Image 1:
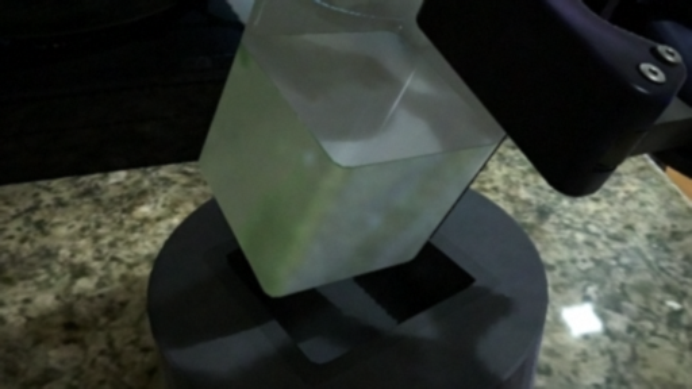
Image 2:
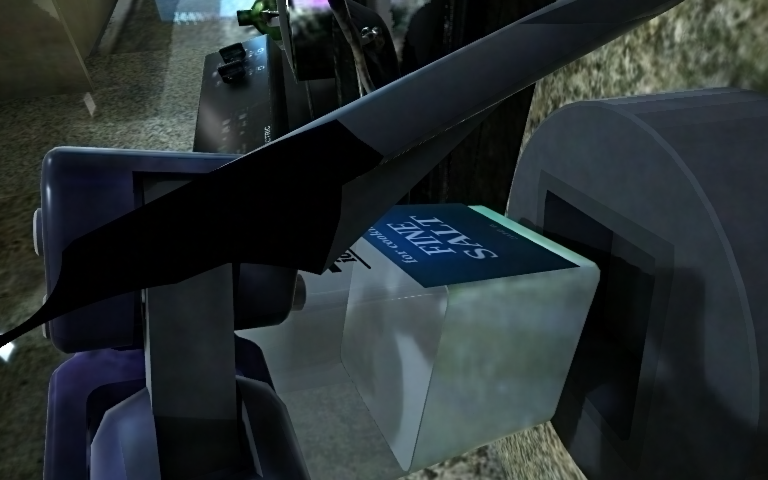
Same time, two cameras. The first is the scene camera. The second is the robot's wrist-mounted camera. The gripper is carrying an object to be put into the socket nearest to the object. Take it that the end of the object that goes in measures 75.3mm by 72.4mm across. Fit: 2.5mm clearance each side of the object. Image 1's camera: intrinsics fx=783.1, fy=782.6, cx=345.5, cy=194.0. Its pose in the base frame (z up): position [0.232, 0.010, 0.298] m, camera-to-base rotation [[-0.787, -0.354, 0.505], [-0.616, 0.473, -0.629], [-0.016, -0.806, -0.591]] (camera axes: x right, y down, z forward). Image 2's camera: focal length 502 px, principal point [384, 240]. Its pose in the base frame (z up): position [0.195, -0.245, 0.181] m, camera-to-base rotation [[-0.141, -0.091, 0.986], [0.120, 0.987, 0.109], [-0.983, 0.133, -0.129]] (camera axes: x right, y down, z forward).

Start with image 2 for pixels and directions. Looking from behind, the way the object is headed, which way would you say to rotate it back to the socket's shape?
Counterclockwise.

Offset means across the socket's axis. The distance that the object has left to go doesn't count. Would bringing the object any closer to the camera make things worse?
No

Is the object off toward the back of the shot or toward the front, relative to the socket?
Toward the back

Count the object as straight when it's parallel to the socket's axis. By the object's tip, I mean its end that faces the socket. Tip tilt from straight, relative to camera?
24° away from the camera.

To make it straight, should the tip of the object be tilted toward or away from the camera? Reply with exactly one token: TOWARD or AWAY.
TOWARD

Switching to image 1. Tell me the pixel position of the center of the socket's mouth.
[346, 268]

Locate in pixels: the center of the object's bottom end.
[306, 212]

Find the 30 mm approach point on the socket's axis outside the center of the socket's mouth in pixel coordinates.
[345, 212]

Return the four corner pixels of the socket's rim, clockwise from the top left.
[220, 256], [370, 192], [479, 281], [316, 367]

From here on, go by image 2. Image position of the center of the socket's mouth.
[583, 306]

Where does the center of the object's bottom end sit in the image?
[515, 306]

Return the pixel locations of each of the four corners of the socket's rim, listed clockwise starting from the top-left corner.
[545, 188], [658, 259], [627, 448], [536, 335]

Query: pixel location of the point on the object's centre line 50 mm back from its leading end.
[426, 322]

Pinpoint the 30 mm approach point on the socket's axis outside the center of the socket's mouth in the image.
[515, 317]

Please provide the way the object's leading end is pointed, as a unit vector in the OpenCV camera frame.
[0.85, -0.06, 0.52]

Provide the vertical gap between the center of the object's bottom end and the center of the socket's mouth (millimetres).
21.6 mm

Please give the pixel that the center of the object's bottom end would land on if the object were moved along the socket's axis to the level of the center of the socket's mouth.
[559, 299]

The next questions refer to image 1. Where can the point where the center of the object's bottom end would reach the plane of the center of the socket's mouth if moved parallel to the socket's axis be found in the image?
[308, 251]

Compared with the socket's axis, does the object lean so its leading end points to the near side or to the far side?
Far side

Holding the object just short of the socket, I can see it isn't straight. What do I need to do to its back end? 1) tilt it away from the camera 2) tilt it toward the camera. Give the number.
1
